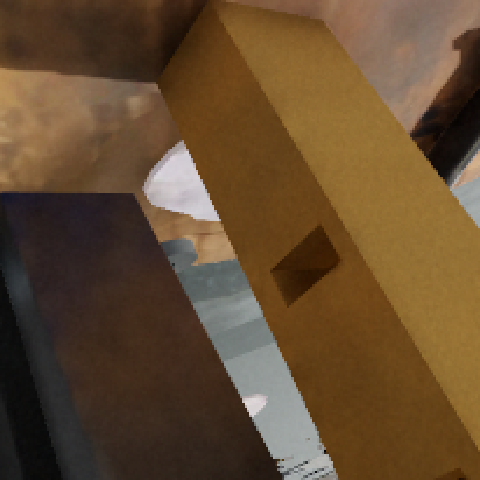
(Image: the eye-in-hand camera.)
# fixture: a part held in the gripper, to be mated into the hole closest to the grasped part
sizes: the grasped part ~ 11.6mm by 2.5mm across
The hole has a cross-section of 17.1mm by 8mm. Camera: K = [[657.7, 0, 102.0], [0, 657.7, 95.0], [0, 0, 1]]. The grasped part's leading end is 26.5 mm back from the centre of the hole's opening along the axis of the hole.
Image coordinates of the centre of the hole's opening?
(303, 266)
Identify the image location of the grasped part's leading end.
(187, 259)
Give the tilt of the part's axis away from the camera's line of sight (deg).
45
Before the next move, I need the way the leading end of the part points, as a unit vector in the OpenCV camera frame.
[0.79, 0.10, 0.60]
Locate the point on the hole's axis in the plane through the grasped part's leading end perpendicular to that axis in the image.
(190, 272)
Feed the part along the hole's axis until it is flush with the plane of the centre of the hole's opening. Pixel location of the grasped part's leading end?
(299, 254)
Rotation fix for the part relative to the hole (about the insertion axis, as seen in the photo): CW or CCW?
CCW
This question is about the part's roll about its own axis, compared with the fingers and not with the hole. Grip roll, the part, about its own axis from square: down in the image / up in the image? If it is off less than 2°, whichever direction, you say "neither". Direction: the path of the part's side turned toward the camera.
Down
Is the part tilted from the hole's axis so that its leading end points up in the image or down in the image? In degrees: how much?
2° up
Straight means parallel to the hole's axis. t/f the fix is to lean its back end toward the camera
false
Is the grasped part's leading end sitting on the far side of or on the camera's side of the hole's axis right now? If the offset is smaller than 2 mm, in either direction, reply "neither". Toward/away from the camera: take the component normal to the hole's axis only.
neither
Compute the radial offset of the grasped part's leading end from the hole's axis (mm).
2.3
